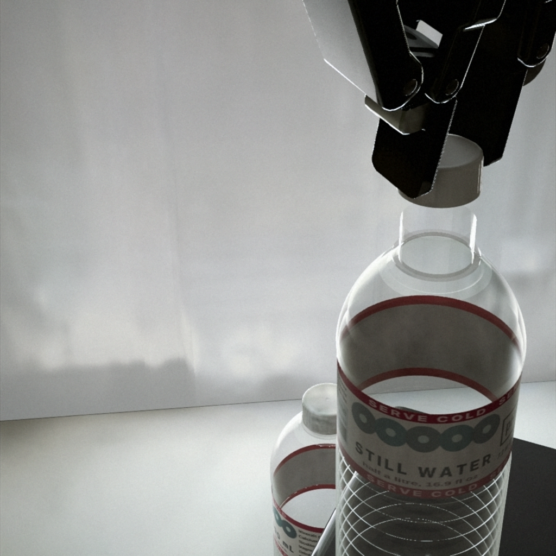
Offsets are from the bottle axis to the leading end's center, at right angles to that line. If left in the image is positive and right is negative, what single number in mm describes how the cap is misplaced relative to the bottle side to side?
+0.6 mm

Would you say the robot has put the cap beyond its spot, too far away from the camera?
Yes

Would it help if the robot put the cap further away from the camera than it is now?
No

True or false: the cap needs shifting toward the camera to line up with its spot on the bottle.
True

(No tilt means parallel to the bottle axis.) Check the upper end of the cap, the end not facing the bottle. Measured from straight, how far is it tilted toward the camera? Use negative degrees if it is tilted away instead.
-2°

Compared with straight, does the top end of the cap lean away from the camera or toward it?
away
